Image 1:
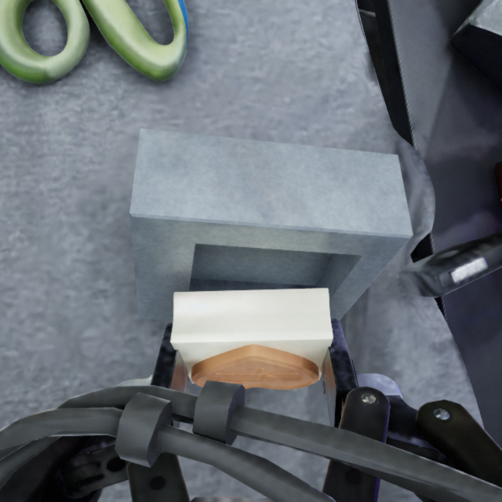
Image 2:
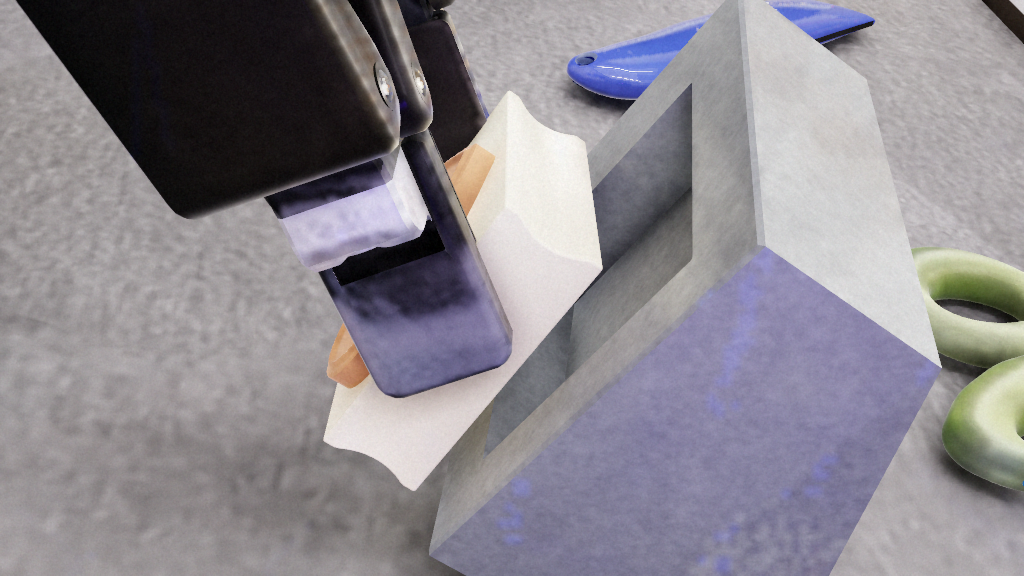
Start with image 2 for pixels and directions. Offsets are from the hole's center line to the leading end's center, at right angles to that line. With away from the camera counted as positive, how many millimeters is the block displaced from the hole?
11 mm

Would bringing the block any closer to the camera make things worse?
No

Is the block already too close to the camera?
No

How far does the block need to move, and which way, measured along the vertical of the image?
14 mm toward the top

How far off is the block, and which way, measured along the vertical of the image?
14 mm toward the bottom
